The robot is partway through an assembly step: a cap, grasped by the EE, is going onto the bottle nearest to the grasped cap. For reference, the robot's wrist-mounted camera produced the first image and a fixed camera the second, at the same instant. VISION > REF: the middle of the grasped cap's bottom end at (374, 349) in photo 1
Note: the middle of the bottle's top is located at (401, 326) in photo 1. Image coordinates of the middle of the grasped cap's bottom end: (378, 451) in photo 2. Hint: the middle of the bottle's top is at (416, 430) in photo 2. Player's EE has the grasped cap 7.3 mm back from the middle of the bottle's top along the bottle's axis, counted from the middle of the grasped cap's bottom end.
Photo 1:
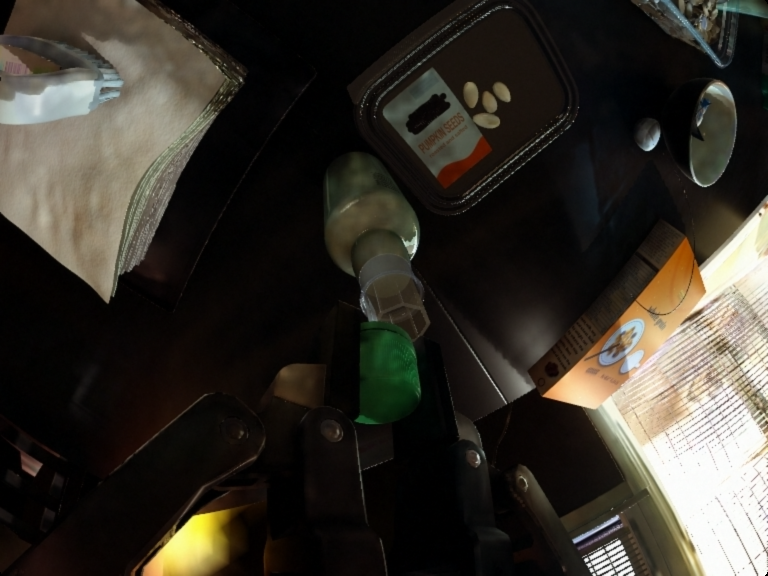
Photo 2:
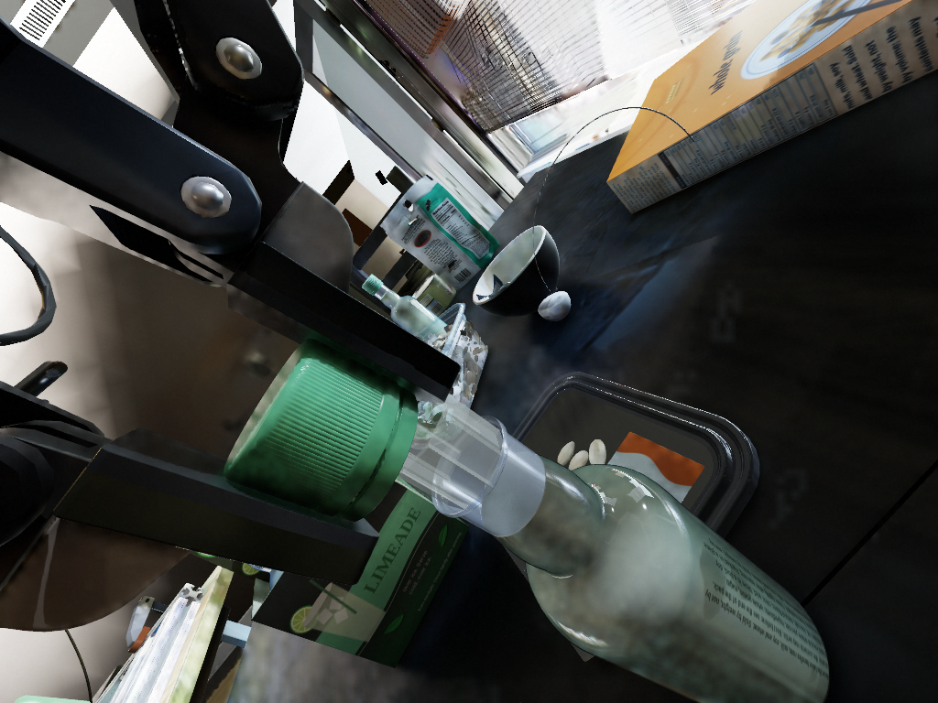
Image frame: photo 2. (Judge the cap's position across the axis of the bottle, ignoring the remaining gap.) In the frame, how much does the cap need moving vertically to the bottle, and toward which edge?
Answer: 7.3 mm, toward the top edge
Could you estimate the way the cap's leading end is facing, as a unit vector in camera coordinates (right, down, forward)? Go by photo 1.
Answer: [-0.06, -0.59, 0.81]
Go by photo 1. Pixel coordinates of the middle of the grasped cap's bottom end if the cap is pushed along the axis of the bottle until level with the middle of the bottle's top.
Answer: (370, 333)
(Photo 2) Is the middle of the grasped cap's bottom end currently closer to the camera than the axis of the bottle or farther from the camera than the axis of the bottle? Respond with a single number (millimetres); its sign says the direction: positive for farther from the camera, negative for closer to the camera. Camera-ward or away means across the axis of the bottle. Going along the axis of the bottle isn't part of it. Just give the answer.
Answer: -7.6
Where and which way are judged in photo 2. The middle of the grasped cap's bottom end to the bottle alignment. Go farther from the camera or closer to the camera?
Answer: farther
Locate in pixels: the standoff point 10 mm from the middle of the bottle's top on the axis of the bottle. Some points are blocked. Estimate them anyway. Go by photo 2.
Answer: (378, 406)
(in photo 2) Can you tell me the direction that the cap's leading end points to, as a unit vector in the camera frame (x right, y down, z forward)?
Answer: [0.75, 0.50, 0.44]
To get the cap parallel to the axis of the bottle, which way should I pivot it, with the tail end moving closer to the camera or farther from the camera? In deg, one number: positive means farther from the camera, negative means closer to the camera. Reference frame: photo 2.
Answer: +3.6
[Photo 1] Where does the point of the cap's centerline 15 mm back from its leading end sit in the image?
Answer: (376, 386)
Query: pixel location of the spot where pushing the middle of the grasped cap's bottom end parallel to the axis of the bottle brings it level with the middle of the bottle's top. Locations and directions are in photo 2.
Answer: (409, 469)
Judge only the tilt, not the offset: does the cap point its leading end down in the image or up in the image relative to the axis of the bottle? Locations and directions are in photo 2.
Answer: up
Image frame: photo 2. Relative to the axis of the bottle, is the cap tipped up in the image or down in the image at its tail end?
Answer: down
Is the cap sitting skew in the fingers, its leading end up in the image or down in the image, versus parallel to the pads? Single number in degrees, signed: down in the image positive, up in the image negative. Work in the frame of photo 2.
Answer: -0.2
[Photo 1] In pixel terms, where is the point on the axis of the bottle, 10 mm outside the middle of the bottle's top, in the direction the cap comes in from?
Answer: (407, 347)
